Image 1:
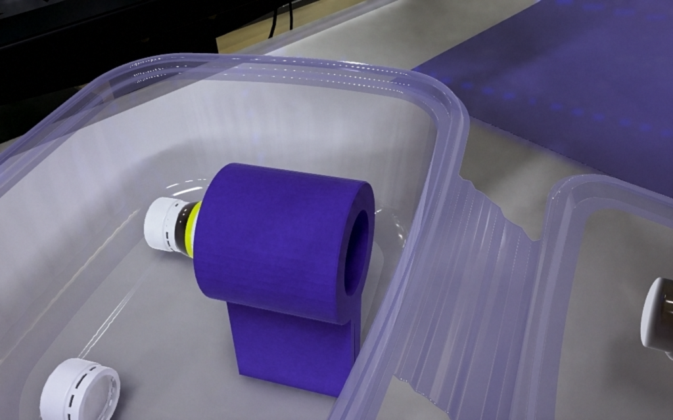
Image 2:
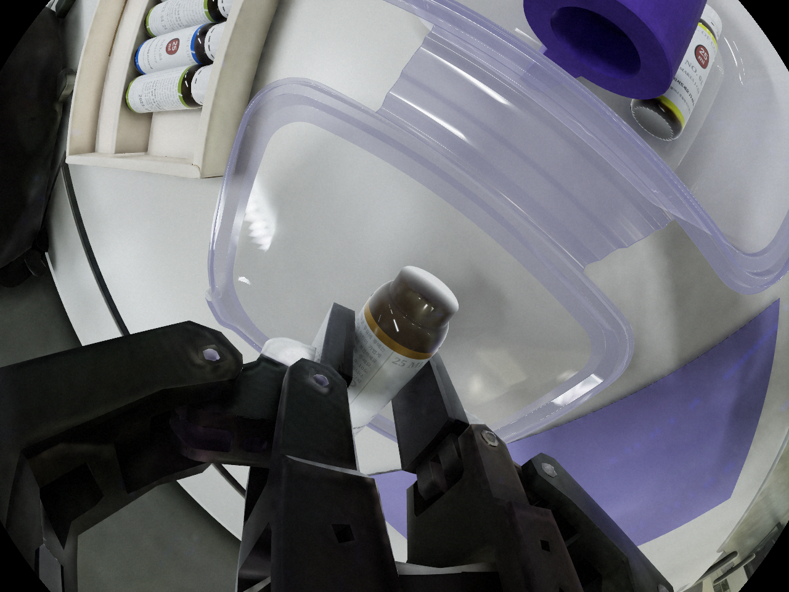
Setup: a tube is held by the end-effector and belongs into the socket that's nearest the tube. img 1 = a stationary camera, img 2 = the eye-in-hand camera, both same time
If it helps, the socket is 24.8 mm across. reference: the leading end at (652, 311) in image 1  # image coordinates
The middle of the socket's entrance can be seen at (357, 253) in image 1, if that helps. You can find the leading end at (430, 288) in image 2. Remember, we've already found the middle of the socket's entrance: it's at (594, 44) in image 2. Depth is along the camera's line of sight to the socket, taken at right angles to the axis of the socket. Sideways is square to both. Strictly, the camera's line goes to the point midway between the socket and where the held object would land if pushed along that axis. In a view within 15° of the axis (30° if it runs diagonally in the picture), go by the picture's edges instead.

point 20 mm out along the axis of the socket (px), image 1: (427, 265)
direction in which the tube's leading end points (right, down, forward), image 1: [-0.95, -0.22, 0.22]
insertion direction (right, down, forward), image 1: [-0.95, -0.15, 0.26]
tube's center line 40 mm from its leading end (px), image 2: (361, 378)
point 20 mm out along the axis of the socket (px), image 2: (559, 98)
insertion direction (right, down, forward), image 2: [0.51, -0.76, -0.40]
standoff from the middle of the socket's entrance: 77.3 mm
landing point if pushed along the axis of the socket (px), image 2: (592, 50)
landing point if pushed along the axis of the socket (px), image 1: (358, 259)
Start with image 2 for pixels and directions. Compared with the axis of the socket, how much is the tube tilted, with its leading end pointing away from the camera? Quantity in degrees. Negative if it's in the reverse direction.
-5
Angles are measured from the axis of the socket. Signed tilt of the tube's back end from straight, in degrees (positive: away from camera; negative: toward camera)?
+5°
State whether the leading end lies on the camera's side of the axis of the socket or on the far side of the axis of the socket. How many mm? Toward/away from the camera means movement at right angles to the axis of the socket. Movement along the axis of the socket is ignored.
far side, 3.2 mm
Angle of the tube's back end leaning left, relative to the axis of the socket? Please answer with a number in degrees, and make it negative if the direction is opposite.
1
